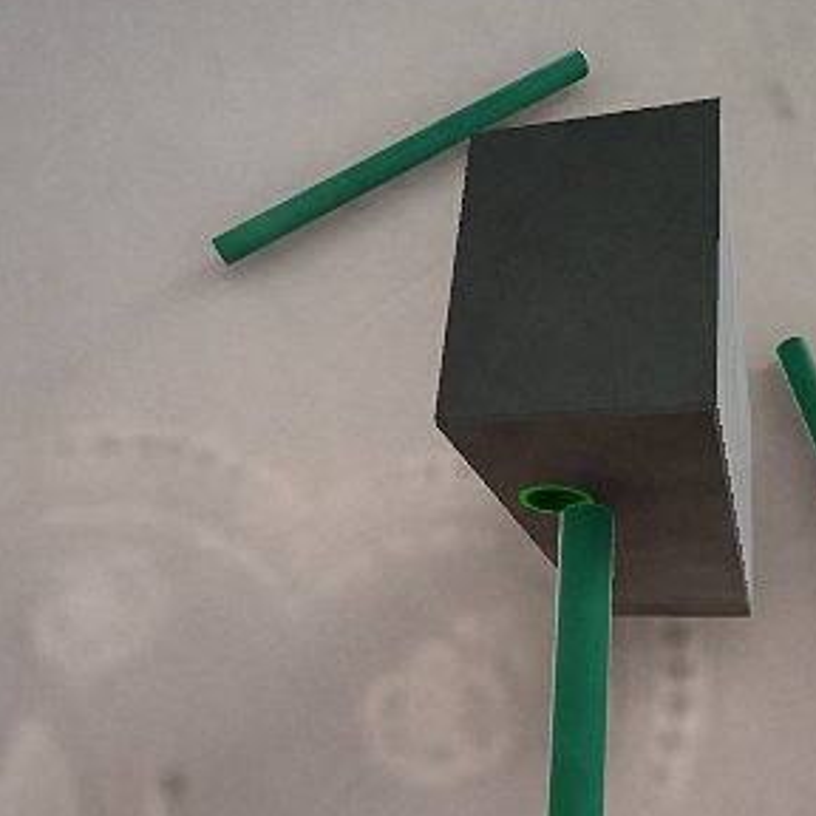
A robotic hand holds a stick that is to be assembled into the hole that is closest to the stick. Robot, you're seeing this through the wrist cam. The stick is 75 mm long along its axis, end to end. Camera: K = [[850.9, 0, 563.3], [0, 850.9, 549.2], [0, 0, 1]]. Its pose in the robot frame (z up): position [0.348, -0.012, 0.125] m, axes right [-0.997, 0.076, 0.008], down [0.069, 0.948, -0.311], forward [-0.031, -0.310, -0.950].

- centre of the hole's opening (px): (556, 500)
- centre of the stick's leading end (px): (587, 510)
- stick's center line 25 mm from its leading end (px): (576, 784)
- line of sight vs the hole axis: 69 degrees
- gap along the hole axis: 1.9 mm
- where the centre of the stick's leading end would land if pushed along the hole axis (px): (588, 491)
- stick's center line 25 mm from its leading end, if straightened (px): (570, 783)
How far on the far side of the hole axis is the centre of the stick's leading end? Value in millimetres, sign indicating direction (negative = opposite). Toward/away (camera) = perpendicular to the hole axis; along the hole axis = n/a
-3.0
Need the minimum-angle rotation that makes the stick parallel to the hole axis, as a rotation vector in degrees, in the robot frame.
[5, -1, -1]
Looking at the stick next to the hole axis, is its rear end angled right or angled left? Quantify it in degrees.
right, 1 degree
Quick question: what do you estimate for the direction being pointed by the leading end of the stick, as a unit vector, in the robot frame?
[-0.12, -0.99, 0.08]
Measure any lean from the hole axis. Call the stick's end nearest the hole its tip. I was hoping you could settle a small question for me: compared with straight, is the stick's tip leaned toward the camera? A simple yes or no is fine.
Yes
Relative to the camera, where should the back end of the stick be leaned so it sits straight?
Toward the camera
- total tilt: 5 degrees
